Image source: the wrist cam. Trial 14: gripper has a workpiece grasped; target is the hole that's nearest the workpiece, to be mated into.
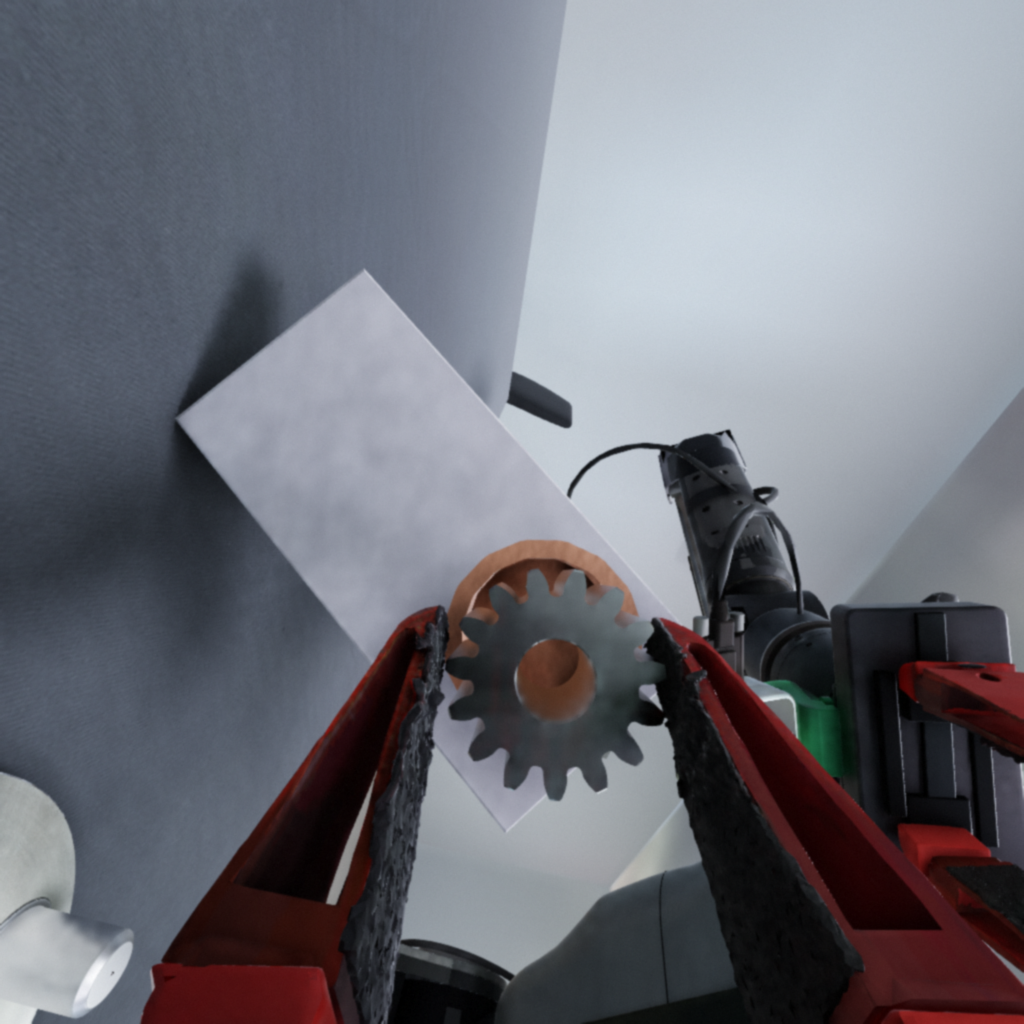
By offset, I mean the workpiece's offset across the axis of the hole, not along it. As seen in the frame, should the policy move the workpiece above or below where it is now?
Above

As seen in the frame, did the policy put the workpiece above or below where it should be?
Below

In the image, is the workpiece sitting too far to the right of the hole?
Yes

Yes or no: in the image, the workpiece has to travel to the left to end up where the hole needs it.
Yes
